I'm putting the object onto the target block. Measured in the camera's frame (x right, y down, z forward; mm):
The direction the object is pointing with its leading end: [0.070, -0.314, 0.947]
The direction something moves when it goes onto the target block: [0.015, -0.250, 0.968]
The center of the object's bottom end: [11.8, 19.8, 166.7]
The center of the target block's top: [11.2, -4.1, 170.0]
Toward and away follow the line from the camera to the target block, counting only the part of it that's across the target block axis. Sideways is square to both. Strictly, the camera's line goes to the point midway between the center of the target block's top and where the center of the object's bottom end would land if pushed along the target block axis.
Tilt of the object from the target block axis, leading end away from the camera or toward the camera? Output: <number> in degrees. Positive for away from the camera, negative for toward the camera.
-3
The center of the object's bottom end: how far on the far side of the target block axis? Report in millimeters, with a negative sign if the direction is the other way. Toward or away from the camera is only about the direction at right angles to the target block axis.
22.1
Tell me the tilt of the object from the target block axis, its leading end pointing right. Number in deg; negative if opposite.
4
